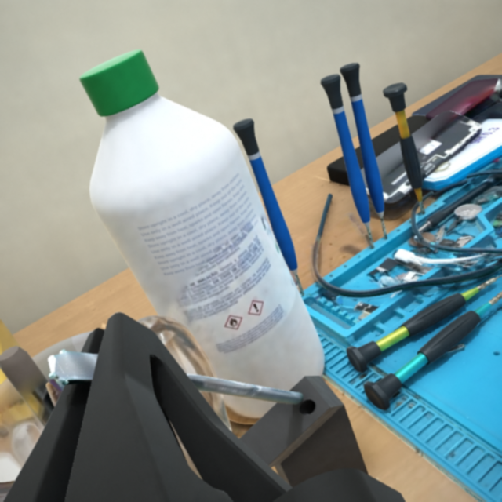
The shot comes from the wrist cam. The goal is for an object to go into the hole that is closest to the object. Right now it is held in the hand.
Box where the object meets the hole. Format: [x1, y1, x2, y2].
[250, 330, 350, 430]
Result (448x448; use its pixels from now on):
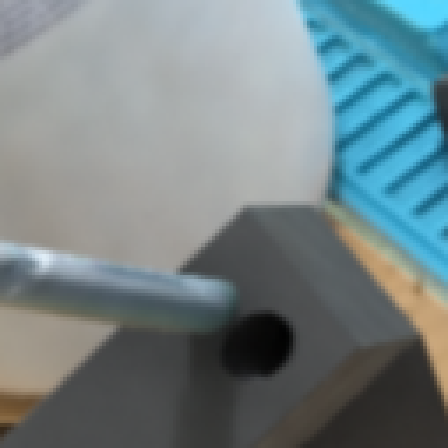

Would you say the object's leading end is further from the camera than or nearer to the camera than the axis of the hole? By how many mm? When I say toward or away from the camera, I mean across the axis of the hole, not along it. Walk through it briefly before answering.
Leading end at (218, 308), hole at (257, 346)
Gap along the axis ≈ 0.4 mm
Pushed straight in, it lands at (219, 308)
Its miss has a component of 29.7 px further from the camera
Scale that way ≈ 9.54 px/mm
Offset = 29.7 / 9.54 = 3.1 mm
=> further, 3.1 mm

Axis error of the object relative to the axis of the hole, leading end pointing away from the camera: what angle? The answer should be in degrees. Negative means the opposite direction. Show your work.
Leading end at (218, 308)
30 mm back along its center line: (108, 289)
If it were straight, that would be at (104, 324)
The difference has a component of 9.3 px nearer to the camera
At about 10.51 px/mm, that's 9.3 / 10.51 = 0.9 mm
Its back end leans asin(0.9 / 30) = 2° that way, so its leading end points further from the camera
=> 2

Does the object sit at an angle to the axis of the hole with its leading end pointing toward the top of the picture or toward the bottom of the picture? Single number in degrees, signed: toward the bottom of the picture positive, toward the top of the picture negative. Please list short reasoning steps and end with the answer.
Leading end at (218, 308)
30 mm back along its center line: (108, 289)
If it were straight, that would be at (104, 324)
The difference has a component of 33.8 px toward the top of the picture
At about 11.82 px/mm, that's 33.8 / 11.82 = 2.9 mm
Its back end leans asin(2.9 / 30) = 6° that way, so its leading end points toward the bottom of the picture
=> 6
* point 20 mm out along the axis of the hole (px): (187, 360)
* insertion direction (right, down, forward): [0.42, 0.21, 0.89]
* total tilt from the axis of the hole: 6°
